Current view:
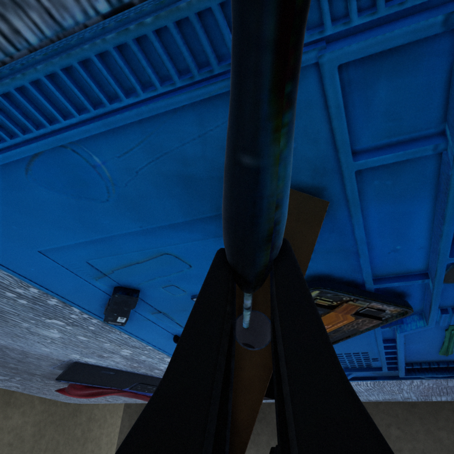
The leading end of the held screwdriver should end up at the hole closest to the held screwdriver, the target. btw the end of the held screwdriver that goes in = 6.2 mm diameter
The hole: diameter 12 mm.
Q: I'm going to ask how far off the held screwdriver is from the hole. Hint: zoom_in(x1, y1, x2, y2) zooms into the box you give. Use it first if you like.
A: zoom_in(190, 280, 290, 380)
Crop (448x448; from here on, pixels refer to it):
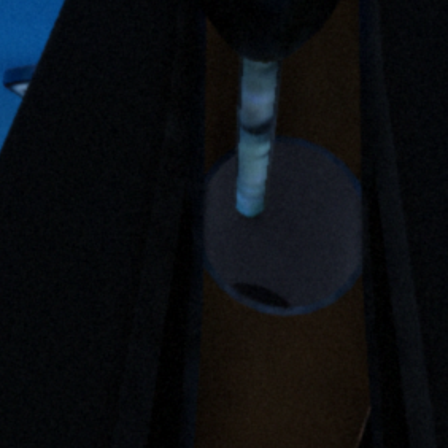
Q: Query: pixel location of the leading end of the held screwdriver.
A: (249, 212)
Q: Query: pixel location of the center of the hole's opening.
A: (282, 222)
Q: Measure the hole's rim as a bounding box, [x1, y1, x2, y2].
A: [199, 142, 365, 308]
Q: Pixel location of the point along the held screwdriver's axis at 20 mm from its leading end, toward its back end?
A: (257, 112)
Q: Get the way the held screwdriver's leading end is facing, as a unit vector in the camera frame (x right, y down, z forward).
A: [0.02, 0.54, 0.84]
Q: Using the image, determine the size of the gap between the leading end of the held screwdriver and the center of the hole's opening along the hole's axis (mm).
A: 0.9
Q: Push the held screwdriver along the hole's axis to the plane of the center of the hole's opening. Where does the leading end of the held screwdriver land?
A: (248, 216)
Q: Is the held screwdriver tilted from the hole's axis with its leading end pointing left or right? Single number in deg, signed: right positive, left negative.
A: 3
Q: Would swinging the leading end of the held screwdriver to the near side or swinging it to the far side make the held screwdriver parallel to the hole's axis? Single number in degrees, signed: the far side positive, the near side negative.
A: -2
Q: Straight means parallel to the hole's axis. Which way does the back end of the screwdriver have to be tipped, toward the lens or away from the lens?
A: Away from the lens
